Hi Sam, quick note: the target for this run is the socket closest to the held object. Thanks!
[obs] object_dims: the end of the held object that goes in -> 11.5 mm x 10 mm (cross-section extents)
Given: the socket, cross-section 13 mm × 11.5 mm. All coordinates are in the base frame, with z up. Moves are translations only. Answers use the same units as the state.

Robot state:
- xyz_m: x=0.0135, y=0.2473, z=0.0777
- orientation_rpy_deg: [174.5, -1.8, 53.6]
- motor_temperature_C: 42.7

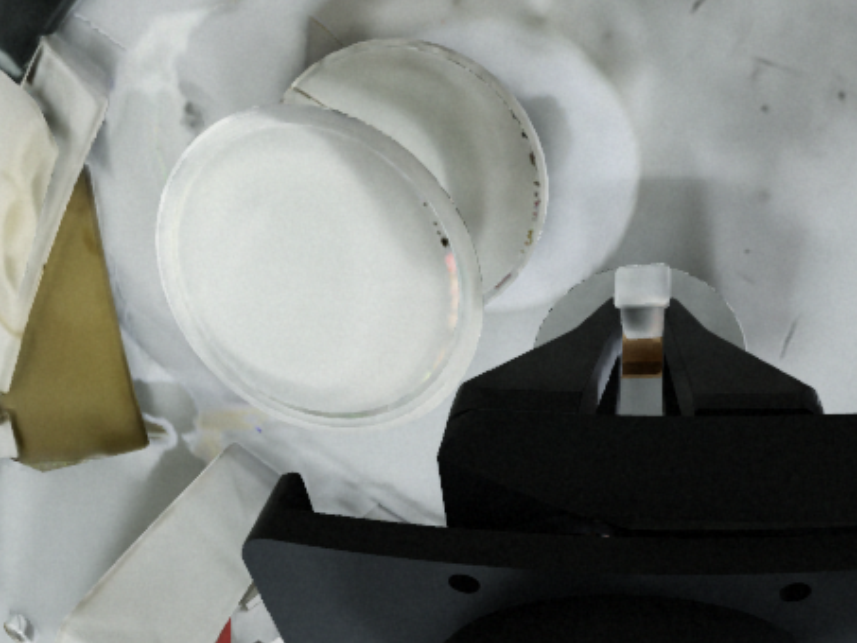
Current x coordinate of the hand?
0.0135
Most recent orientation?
[174.5, -1.8, 53.6]
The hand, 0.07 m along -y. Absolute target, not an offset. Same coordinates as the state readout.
x=0.0135, y=0.1773, z=0.0777
